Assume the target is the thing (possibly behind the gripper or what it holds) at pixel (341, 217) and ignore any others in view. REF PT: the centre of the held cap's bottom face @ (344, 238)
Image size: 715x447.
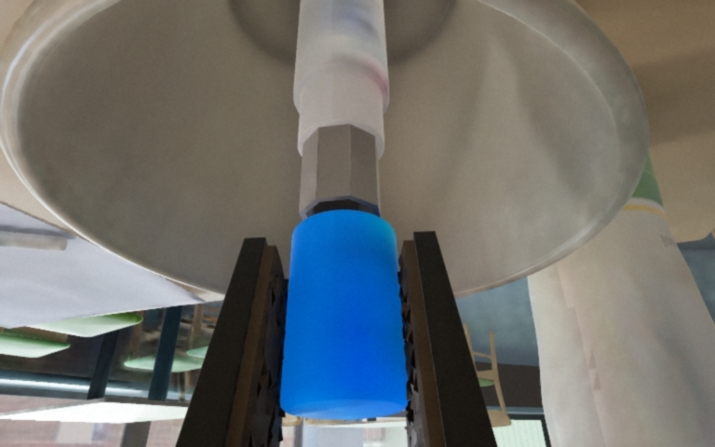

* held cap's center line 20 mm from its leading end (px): (344, 321)
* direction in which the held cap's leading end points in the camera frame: [-0.02, -0.84, 0.55]
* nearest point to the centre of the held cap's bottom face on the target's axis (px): (341, 228)
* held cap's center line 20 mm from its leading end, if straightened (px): (344, 323)
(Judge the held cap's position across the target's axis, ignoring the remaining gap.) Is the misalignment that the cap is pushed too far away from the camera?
Yes
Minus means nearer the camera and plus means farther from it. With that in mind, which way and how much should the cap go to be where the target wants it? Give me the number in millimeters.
-4.9 mm
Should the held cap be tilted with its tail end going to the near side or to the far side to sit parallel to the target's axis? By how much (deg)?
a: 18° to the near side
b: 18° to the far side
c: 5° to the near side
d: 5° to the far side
d
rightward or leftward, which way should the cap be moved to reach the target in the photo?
leftward
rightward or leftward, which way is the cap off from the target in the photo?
rightward
